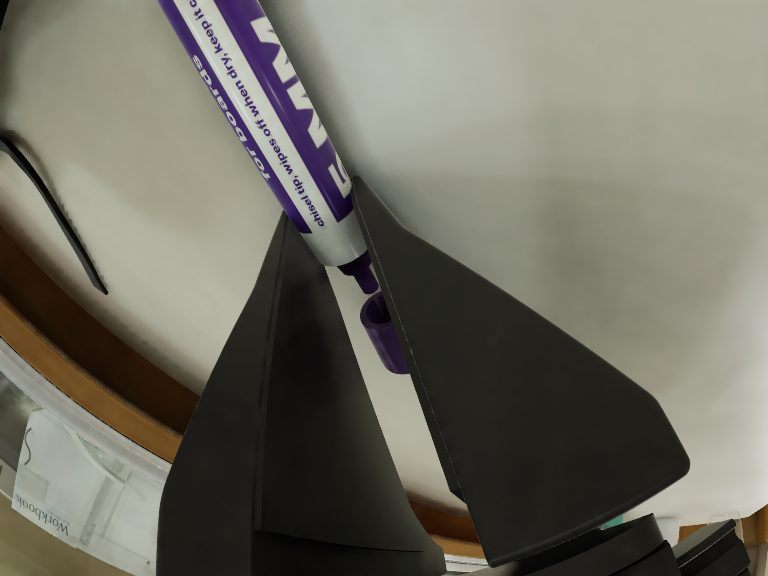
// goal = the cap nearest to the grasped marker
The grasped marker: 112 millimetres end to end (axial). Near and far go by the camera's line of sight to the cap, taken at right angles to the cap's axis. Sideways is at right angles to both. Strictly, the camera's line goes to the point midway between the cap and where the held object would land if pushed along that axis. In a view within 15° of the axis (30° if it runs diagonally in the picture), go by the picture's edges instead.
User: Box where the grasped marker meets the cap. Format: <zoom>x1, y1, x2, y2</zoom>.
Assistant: <zoom>300, 210, 470, 380</zoom>
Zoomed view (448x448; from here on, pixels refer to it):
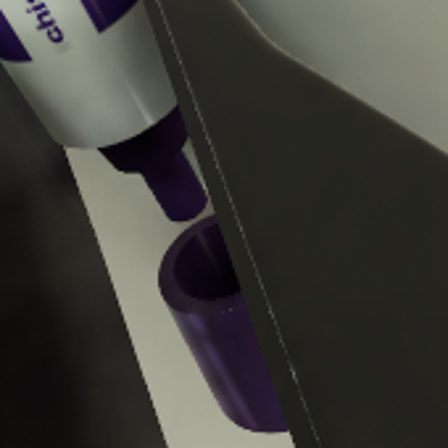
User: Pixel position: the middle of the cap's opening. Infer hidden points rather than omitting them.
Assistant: (220, 259)
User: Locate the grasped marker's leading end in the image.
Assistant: (193, 216)
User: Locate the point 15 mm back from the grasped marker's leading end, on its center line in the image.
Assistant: (136, 119)
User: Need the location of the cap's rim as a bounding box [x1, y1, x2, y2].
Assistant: [173, 220, 269, 300]
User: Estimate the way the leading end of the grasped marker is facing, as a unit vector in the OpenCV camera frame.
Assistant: [0.35, 0.64, 0.68]
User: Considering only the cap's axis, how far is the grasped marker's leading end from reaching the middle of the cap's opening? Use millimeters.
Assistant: 5 mm
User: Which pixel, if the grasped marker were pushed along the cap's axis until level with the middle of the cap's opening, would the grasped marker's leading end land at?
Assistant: (208, 243)
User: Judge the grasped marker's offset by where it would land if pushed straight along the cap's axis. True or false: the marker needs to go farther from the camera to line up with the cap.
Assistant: False
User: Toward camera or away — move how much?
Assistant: 3 mm toward the camera.
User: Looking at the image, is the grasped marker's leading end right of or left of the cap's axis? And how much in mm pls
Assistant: 0 mm
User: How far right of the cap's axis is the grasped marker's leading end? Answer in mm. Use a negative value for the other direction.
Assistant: 0
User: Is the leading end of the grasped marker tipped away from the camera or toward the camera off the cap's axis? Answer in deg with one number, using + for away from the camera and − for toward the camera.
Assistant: 1
